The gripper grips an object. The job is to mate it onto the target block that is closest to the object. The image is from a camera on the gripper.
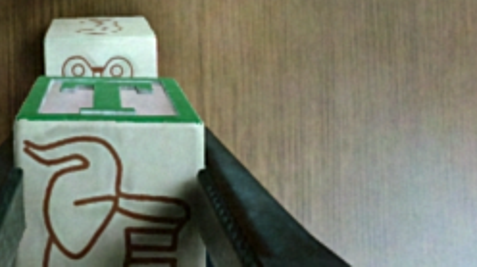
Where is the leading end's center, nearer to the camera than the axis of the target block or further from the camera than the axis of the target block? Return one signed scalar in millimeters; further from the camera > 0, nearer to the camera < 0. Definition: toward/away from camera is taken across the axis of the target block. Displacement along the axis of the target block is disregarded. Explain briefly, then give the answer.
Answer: Leading end at x=106, y=148, target block at x=101, y=93
Gap along the axis ≈ 25.5 mm
Pushed straight on, it lands at x=103, y=104
Its miss has a component of 10.8 px further from the camera
Scale that way ≈ 3.8 px/mm
Offset = 10.8 / 3.8 = 2.8 mm
Answer: +2.8
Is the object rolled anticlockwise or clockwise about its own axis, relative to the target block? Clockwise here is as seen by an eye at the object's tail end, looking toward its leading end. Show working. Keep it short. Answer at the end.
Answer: Across its leading end, its midline runs from x=36, y=146 to x=176, y=149
Matched to the target block, that would run from x=36, y=148 to x=176, y=147
So it's rolled about 2° clockwise
Answer: clockwise
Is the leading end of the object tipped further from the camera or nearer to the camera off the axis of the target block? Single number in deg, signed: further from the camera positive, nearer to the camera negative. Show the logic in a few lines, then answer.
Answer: Leading end at x=106, y=148
20 mm back along its center line: x=107, y=192
If it were straight, that would be at x=109, y=201
The difference has a component of 8.6 px nearer to the camera
At about 5.92 px/mm, that's 8.6 / 5.92 = 1.5 mm
Its tail end leans asin(1.5 / 20) = 4° that way, so its leading end points further from the camera
Answer: +4
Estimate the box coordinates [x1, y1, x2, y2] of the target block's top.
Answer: [42, 36, 160, 151]
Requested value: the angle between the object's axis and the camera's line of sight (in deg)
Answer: 20°
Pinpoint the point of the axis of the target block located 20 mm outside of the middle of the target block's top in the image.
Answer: x=103, y=124
